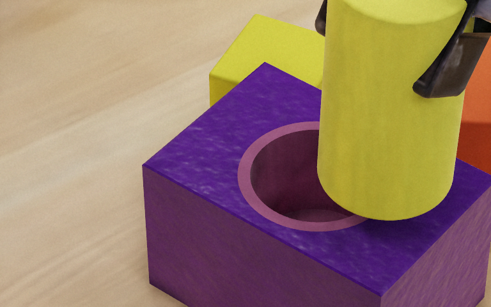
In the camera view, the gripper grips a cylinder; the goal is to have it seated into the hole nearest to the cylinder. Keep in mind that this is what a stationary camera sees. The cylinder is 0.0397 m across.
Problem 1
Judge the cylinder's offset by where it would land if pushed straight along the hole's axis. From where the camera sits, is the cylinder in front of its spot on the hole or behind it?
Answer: in front
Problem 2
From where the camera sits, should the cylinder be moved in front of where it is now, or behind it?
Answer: behind
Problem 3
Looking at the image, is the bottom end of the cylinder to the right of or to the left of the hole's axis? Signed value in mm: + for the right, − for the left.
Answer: 20.3
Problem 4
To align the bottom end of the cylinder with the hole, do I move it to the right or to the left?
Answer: Left
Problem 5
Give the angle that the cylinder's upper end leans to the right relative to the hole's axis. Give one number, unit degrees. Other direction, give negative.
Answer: 1
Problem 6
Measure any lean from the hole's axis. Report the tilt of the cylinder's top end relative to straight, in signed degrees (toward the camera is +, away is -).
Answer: +2°
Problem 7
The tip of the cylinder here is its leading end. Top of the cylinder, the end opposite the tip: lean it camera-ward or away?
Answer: Away
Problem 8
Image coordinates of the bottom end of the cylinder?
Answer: (384, 172)
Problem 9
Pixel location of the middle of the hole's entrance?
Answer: (316, 174)
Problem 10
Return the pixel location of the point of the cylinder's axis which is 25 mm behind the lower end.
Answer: (390, 110)
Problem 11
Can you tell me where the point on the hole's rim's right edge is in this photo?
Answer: (383, 177)
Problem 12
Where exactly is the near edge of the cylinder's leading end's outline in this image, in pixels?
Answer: (383, 222)
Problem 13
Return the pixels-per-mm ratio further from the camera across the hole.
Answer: 2.3
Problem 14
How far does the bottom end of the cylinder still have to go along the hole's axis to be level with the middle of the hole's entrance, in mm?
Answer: 21.0 mm
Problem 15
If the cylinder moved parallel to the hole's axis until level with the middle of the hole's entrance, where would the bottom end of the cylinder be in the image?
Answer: (381, 223)
